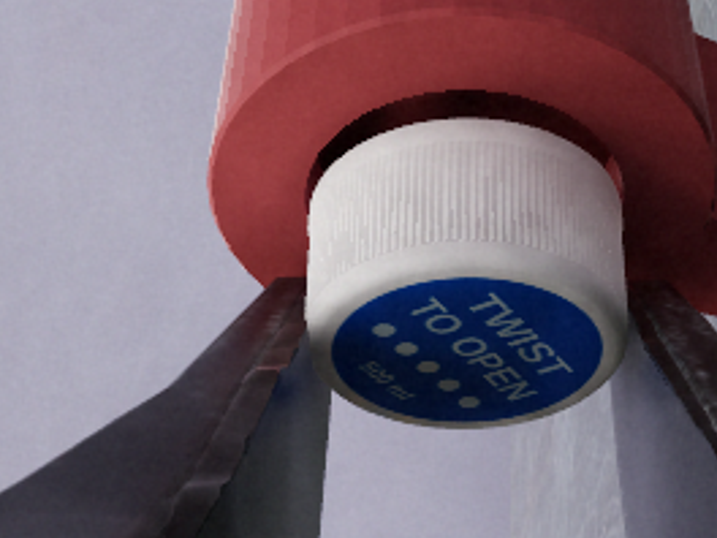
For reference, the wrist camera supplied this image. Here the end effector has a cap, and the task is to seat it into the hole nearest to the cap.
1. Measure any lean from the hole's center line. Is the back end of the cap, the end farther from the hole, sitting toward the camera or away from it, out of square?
Away from it
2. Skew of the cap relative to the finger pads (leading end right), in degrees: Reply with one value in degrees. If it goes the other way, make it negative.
0
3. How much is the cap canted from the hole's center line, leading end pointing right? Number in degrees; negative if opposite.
0
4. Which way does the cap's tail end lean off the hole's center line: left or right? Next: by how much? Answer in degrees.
0°
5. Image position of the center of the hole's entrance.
(464, 204)
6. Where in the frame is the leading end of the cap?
(466, 218)
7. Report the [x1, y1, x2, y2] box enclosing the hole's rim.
[305, 91, 623, 301]
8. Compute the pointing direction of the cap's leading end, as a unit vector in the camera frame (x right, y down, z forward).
[-0.03, -0.76, 0.65]
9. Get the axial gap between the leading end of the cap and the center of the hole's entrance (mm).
2.0 mm
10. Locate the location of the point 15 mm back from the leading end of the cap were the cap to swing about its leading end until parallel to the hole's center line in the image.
(467, 343)
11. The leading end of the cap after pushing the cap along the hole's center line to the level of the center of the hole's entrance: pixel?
(466, 203)
